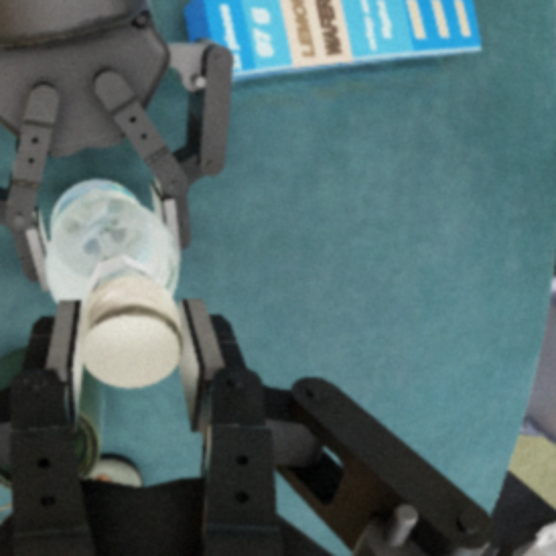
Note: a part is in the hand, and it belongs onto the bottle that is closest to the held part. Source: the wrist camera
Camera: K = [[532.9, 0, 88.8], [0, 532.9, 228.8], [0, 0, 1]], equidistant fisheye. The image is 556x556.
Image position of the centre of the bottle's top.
[124, 300]
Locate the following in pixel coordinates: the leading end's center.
[129, 314]
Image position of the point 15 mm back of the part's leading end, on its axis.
[131, 345]
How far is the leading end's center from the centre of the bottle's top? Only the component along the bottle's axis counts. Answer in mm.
14.8 mm
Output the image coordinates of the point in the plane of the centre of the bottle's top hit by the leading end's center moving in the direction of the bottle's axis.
[124, 300]
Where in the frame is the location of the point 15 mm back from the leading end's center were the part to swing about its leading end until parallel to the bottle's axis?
[135, 331]
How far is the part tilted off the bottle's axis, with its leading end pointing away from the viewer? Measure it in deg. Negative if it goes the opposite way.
-16
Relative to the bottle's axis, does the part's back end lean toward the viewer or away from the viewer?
Away
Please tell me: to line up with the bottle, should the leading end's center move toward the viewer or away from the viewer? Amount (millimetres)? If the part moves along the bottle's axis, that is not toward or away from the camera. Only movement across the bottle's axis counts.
Toward, 0.2 mm
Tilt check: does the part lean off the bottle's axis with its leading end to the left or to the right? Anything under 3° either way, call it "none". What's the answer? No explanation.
Right
